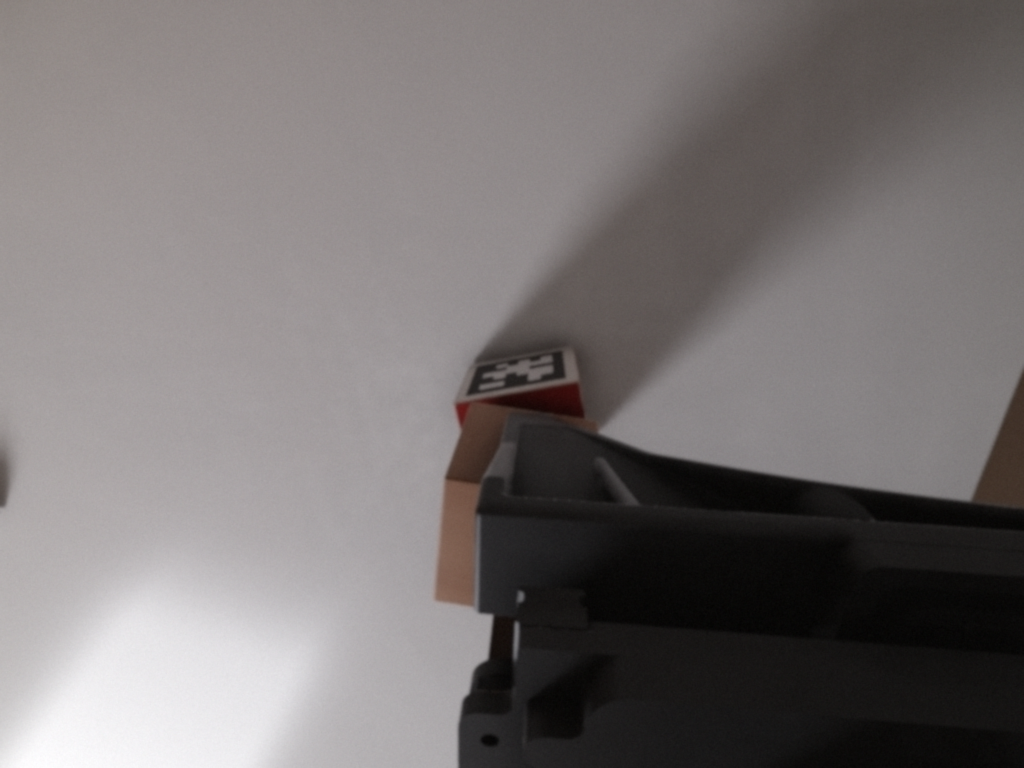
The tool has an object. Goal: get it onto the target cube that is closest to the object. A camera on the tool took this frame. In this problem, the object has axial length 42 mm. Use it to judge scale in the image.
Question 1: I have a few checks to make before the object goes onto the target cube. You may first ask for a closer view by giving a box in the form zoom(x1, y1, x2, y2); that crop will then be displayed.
zoom(400, 320, 690, 610)
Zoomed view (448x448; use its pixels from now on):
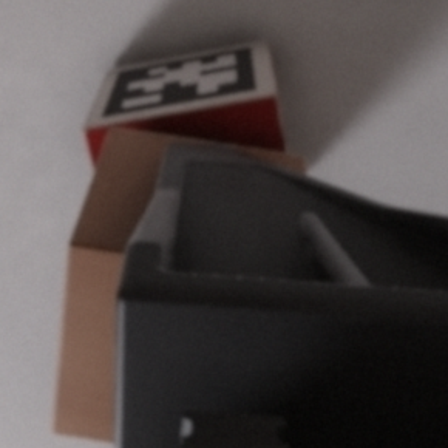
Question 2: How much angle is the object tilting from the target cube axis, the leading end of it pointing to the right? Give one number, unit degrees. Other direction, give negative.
+2
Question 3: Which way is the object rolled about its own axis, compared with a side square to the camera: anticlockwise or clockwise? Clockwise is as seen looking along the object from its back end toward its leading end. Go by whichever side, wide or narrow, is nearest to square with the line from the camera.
Clockwise
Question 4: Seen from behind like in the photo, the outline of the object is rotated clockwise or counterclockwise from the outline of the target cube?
clockwise
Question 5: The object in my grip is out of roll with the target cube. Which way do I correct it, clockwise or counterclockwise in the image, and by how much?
Counterclockwise, by 20°.
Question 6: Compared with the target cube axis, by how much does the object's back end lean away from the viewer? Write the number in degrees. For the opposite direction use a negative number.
+4
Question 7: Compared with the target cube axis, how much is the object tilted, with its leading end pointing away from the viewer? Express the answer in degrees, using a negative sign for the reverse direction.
-4
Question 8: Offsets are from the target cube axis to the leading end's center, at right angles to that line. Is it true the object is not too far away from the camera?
No
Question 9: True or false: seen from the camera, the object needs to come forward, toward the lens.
True
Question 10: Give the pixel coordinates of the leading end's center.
[195, 223]
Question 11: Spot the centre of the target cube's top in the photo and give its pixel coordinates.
[197, 201]
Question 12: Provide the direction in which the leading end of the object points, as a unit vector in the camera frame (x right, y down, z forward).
[0.08, -0.39, 0.92]
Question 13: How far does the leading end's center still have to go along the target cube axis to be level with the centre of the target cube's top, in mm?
3 mm
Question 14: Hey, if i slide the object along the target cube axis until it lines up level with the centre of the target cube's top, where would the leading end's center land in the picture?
[195, 217]
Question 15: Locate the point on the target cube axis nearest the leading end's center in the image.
[197, 206]
